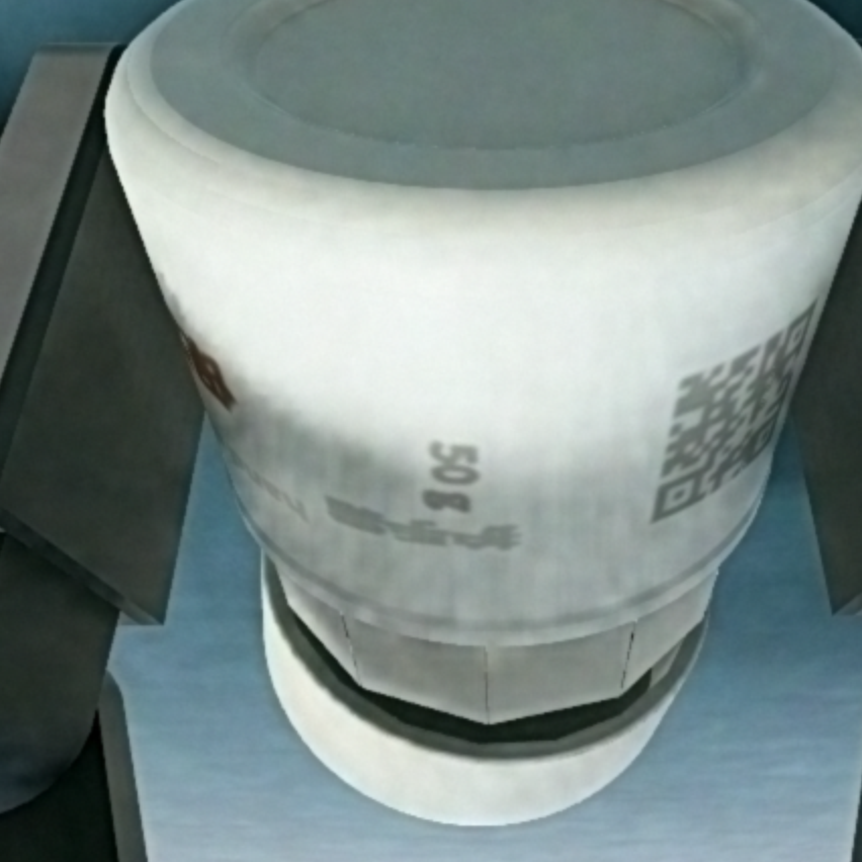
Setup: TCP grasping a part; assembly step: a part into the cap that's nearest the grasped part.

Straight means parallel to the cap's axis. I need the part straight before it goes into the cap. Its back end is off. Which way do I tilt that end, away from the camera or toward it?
Toward the camera.
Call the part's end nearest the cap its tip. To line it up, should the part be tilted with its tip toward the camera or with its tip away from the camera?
Tilt it 2° with its tip away from the camera.
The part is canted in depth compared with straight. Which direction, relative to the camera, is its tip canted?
Toward the camera
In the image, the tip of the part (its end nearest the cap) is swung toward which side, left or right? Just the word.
right
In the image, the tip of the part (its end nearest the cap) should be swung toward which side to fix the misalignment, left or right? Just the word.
left
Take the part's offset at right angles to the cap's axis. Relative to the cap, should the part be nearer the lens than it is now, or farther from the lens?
Farther
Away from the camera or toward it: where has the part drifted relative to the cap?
Toward it
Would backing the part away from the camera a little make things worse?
No
